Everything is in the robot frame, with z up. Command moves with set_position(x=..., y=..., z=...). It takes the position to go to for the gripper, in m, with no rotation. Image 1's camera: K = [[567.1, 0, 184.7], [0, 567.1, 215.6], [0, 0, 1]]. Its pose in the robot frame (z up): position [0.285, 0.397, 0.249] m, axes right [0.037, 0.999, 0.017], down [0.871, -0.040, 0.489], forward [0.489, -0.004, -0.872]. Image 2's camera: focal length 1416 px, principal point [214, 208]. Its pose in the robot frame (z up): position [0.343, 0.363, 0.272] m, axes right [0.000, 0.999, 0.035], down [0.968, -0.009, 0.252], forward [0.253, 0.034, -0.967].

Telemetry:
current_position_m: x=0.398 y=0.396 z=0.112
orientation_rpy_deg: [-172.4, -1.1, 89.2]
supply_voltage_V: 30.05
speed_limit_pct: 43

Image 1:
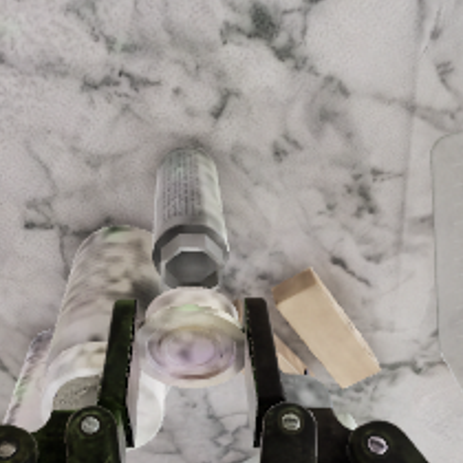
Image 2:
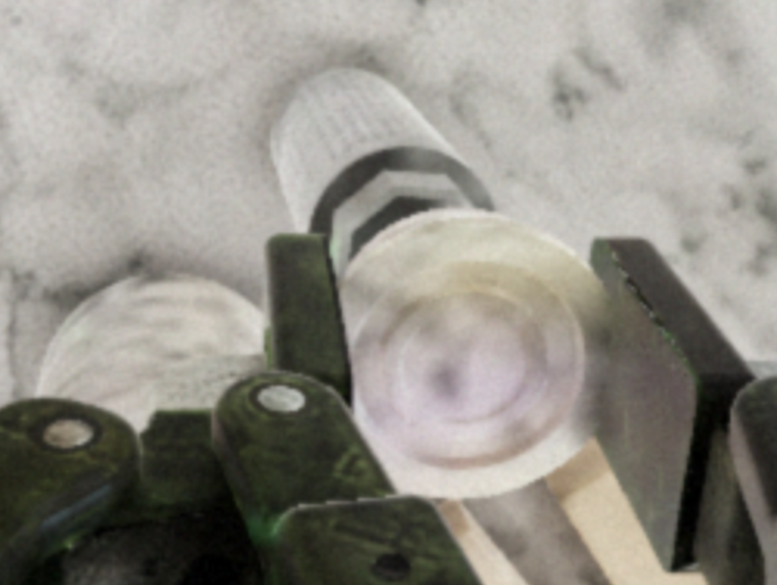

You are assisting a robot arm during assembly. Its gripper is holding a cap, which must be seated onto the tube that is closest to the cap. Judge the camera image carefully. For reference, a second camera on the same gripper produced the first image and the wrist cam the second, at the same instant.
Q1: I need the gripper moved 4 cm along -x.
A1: set_position(x=0.358, y=0.396, z=0.112)
